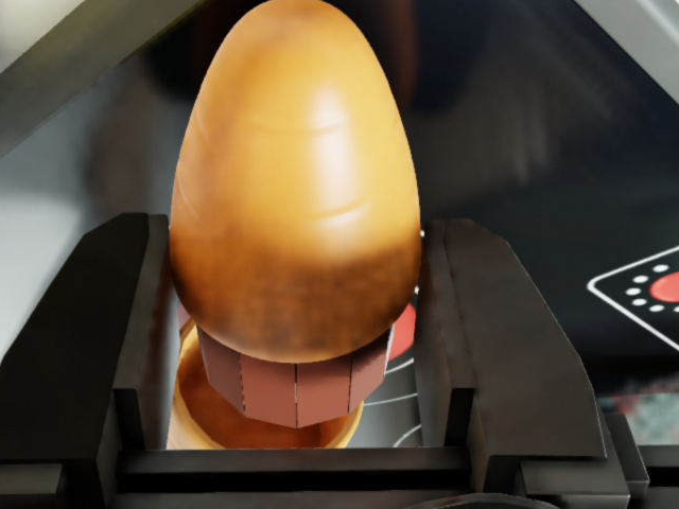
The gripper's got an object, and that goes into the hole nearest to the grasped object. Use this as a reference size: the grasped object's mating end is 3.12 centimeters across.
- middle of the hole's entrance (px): (268, 376)
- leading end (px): (296, 340)
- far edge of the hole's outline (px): (300, 308)
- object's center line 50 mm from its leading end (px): (296, 129)
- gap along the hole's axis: 20.0 mm
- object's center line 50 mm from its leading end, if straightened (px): (390, 141)
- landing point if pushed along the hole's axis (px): (269, 395)
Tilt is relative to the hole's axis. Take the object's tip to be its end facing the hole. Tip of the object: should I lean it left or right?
Left.
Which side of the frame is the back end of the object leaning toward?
Left
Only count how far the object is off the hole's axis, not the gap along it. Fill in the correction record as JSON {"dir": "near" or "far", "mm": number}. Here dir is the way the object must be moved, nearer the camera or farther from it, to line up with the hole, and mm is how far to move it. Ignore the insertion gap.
{"dir": "far", "mm": 3.6}
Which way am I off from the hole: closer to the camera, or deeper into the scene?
Closer to the camera.
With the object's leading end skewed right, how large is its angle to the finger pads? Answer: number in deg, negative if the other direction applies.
0
